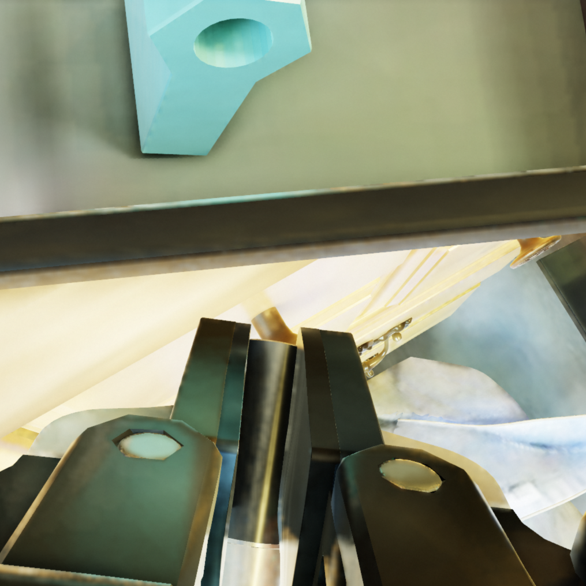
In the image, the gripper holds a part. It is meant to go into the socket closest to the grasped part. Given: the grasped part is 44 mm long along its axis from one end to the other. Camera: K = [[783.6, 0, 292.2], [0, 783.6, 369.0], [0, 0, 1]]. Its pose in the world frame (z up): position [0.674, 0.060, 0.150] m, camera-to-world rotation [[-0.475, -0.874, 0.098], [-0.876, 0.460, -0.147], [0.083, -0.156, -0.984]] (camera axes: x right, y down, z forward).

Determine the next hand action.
Tilt the part's tail end 15° right, pivoting on its leading end. Shift the part 4 mm away from the camera. Then guide it straight in.
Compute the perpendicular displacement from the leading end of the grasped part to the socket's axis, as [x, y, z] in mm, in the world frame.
[-0.1, -0.3, -3.9]
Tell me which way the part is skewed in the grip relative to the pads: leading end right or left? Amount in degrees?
Right, 1°
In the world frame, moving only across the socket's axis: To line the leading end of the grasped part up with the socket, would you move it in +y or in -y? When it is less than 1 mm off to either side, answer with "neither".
neither
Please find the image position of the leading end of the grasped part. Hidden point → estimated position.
(273, 345)
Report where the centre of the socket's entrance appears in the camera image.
(233, 44)
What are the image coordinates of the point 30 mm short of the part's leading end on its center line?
(243, 569)
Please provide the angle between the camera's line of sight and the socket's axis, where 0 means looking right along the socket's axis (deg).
59°
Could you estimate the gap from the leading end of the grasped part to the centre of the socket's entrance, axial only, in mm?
47 mm
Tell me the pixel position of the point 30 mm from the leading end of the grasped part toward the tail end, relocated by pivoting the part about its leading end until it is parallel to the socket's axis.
(303, 570)
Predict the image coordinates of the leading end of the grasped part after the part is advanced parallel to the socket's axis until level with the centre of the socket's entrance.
(231, 29)
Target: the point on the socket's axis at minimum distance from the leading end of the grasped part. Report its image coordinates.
(274, 350)
